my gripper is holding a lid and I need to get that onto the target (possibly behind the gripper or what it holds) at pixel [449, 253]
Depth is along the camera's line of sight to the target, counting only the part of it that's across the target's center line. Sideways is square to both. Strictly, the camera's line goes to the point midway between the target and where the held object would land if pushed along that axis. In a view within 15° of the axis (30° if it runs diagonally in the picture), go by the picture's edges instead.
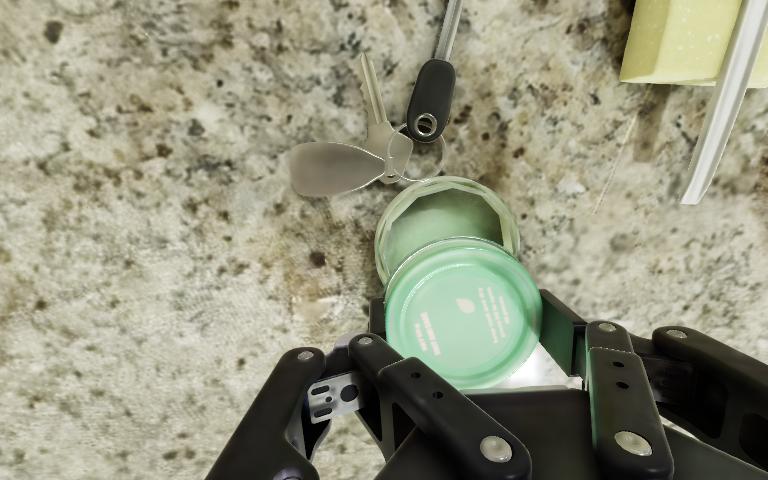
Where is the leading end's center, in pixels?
[456, 309]
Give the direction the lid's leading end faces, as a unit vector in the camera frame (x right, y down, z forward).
[-0.01, -0.23, 0.97]
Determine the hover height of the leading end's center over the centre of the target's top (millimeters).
3.8 mm
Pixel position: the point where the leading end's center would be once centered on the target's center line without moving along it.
[451, 256]
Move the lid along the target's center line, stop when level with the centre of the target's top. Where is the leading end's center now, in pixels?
[454, 305]
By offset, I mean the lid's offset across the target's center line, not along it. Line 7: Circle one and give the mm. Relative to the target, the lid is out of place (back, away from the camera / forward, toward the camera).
Back, away from the camera, 25.5 mm
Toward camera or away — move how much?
25.5 mm toward the camera.
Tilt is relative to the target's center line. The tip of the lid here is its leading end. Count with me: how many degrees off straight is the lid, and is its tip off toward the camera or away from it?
5.4 degrees, away from the camera.
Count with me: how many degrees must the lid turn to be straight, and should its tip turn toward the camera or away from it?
5.4 degrees, toward the camera.
